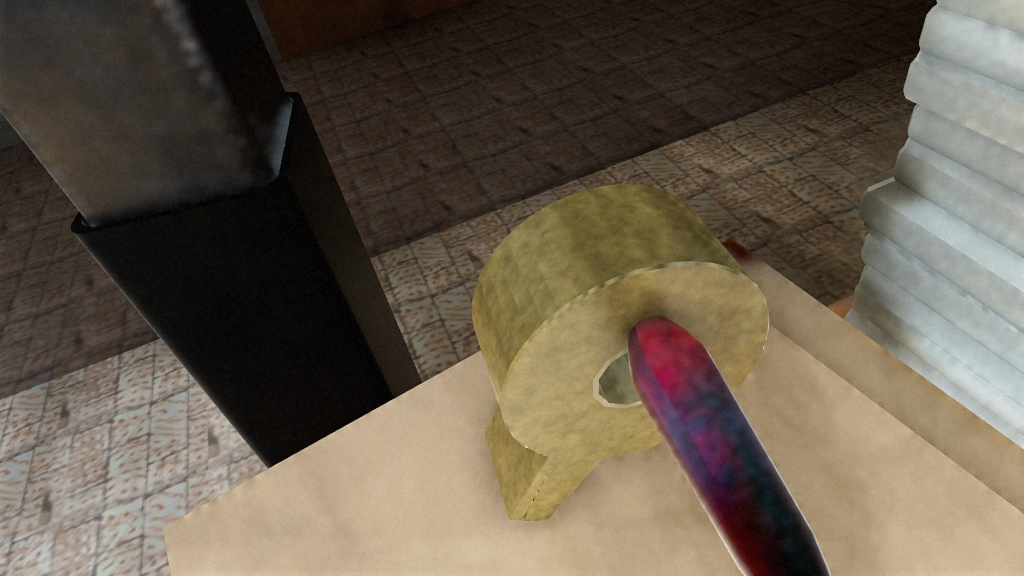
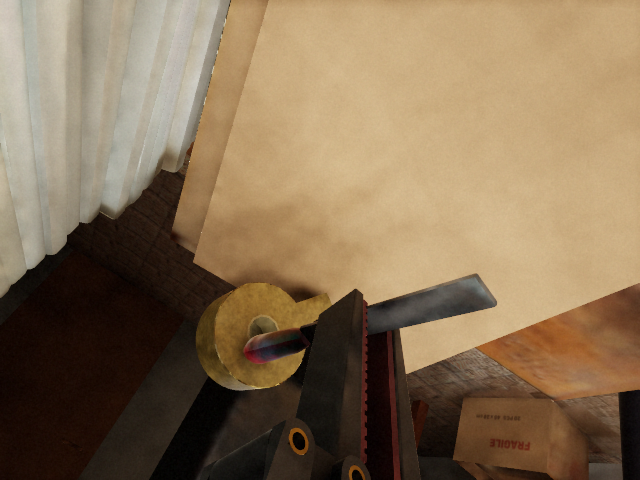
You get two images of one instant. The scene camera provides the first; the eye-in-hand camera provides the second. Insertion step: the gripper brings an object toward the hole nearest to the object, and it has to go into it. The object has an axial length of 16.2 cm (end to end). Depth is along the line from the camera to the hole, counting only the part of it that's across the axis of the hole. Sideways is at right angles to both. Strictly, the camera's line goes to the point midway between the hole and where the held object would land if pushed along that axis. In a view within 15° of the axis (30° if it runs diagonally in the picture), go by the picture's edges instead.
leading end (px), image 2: (250, 351)
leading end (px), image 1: (649, 332)
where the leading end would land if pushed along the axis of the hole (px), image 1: (647, 328)

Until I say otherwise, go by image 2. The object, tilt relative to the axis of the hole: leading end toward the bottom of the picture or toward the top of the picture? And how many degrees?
0 degrees
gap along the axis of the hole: 1.1 mm

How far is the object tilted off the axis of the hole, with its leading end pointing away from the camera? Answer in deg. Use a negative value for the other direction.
-1
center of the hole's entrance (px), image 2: (263, 332)
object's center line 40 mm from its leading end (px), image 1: (745, 497)
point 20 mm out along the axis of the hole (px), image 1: (677, 446)

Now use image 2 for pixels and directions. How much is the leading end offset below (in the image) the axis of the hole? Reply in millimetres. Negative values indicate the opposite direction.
9.0

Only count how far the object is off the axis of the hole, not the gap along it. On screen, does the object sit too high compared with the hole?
No
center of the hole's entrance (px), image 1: (639, 375)
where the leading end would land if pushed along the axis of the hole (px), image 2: (249, 352)
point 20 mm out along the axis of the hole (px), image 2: (279, 327)

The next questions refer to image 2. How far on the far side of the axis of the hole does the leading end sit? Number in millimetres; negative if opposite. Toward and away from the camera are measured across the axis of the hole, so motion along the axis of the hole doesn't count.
-12.6

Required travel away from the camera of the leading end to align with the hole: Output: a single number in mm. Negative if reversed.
12.6
